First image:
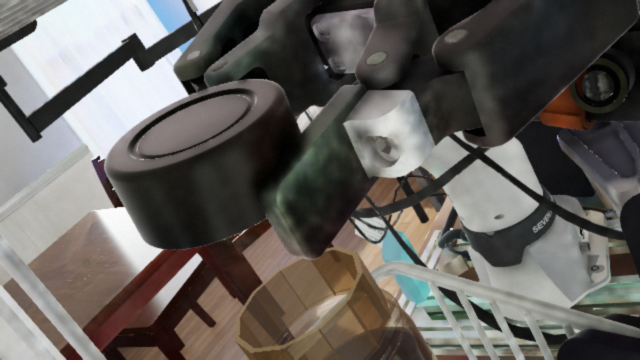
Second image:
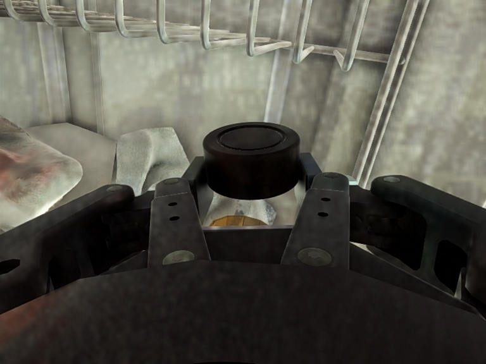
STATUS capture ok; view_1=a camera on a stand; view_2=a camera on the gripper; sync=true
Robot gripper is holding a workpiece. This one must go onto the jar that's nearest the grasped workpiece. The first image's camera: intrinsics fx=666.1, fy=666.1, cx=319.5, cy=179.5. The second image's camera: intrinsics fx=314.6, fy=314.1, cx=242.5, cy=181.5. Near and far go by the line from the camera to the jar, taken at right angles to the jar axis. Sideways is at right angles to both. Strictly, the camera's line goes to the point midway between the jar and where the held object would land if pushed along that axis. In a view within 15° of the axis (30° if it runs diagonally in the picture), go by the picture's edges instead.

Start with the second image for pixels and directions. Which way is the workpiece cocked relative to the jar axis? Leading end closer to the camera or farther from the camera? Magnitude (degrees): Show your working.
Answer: If it were straight, the workpiece would be seen about 66° from end-on
It's seen about 62° from end-on
Its top leans 66 - 62 = 4° closer to the camera, so its leading end points farther from the camera
Answer: farther, 4 degrees

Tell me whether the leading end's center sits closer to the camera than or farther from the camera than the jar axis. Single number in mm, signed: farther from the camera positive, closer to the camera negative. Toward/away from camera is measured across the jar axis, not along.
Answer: 0.0
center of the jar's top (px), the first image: [297, 295]
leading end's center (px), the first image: [225, 192]
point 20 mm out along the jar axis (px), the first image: [256, 237]
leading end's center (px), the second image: [252, 175]
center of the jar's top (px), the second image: [243, 234]
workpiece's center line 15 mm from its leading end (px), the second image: [251, 146]
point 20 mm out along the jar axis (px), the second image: [248, 201]
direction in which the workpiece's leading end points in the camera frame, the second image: [0.04, 0.88, 0.48]
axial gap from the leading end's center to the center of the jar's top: 34.3 mm
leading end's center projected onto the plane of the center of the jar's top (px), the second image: [242, 234]
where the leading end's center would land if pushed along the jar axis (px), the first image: [297, 295]

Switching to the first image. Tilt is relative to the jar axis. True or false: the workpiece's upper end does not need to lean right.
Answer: true

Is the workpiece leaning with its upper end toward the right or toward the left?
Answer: Its upper end is leaning toward the right.
